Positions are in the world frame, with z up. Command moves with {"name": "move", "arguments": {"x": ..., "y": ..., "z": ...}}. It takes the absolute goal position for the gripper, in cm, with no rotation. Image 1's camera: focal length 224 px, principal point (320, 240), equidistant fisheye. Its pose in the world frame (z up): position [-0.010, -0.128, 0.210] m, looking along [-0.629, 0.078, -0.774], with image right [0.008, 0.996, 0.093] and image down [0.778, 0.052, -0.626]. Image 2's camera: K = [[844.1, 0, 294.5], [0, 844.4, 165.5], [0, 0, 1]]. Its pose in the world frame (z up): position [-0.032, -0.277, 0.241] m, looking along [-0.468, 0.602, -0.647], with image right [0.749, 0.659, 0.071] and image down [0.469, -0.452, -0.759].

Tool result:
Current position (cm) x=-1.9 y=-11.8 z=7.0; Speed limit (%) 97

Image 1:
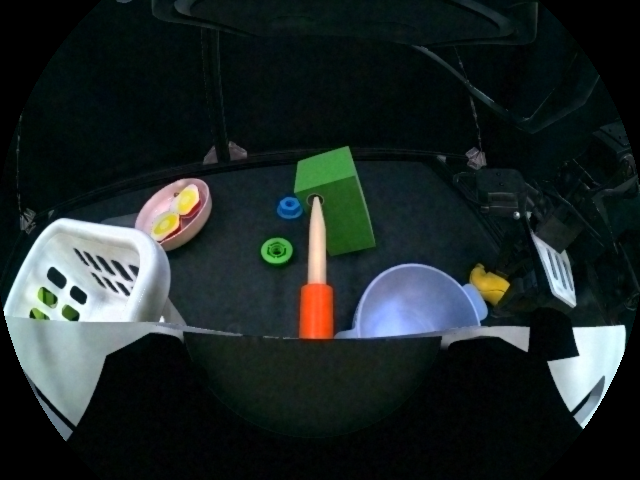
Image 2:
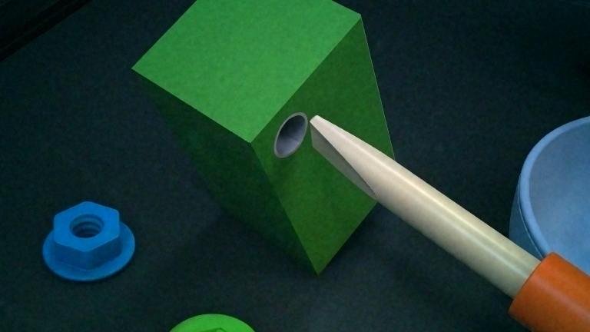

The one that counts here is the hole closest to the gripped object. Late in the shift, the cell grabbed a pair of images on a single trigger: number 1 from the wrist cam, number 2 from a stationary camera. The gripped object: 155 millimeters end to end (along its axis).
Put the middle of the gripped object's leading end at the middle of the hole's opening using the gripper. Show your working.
Now at x=-1.9 y=-11.8 z=7.0
Move by x=-0.7 y=-0.2 z=-0.5
x: -1.9 - 0.7 = -2.6
y: -11.8 - 0.2 = -12.0
z: 7.0 - 0.5 = 6.5
Final answer: {"name": "move", "arguments": {"x": -2.6, "y": -12.0, "z": 6.5}}

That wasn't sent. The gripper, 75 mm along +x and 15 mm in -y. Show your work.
Now at x=-1.9 y=-11.8 z=7.0
Move by x=7.5 y=-1.5 z=0.0
x: -1.9 + 7.5 = 5.6
y: -11.8 - 1.5 = -13.3
z: 7.0 + 0.0 = 7.0
Final answer: {"name": "move", "arguments": {"x": 5.6, "y": -13.3, "z": 7.0}}

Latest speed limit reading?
97%
